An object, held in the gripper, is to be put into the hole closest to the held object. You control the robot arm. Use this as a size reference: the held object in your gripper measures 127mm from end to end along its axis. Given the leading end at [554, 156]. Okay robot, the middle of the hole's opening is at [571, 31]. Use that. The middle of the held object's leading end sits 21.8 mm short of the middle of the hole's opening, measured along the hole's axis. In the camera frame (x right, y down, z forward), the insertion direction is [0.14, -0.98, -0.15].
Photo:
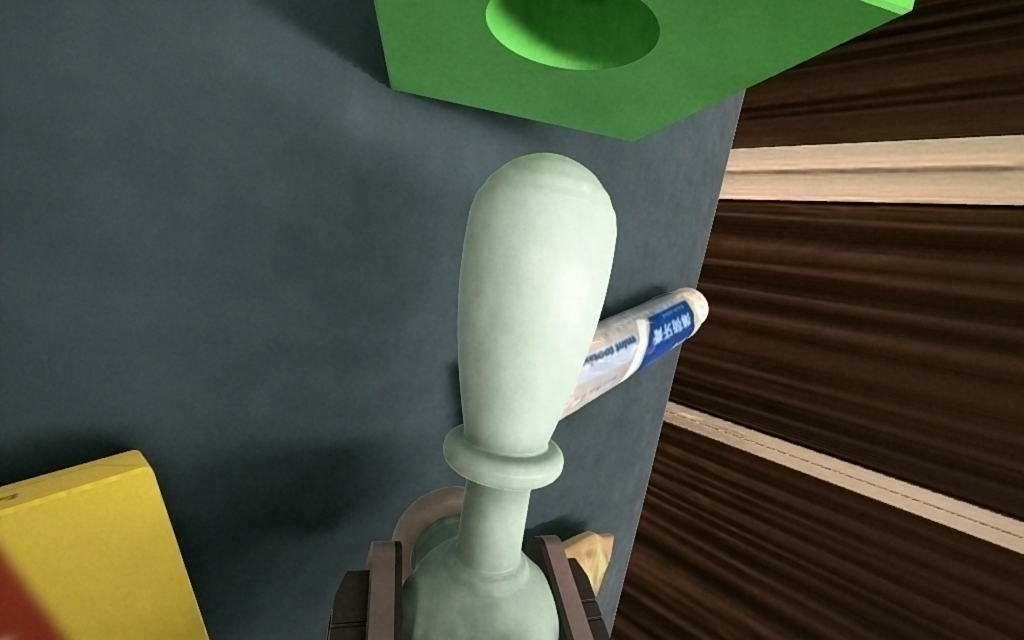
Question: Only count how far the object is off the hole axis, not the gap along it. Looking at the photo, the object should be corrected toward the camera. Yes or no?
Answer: Yes
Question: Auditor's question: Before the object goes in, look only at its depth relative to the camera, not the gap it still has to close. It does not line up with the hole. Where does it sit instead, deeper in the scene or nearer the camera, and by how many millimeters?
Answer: Deeper in the scene, 4.8 mm
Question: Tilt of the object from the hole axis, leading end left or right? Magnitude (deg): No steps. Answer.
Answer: Right, 1.5 deg
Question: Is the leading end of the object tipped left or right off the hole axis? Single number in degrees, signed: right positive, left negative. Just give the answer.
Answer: 1.5
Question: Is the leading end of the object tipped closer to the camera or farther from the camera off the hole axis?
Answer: Farther
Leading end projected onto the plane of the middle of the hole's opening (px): [571, 44]
